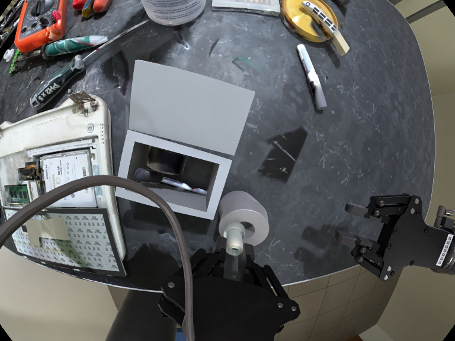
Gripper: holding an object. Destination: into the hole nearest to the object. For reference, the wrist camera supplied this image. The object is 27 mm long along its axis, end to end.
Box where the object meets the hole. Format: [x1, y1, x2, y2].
[180, 170, 280, 270]
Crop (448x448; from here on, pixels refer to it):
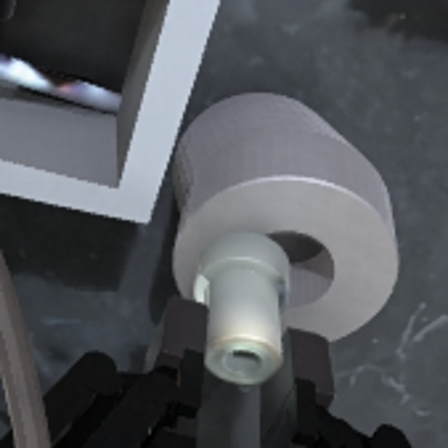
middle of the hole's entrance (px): (285, 271)
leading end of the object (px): (243, 267)
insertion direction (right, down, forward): [0.08, -0.37, 0.93]
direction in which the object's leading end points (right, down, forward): [0.10, -0.38, 0.92]
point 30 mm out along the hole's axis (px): (283, 370)
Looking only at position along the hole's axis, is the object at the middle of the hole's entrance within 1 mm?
yes
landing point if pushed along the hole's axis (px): (243, 266)
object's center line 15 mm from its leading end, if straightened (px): (239, 313)
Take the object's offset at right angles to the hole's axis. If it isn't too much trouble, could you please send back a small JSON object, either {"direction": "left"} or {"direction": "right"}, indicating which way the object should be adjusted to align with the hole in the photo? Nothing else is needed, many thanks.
{"direction": "right"}
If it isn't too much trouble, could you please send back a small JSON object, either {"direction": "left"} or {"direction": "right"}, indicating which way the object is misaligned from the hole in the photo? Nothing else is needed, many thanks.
{"direction": "left"}
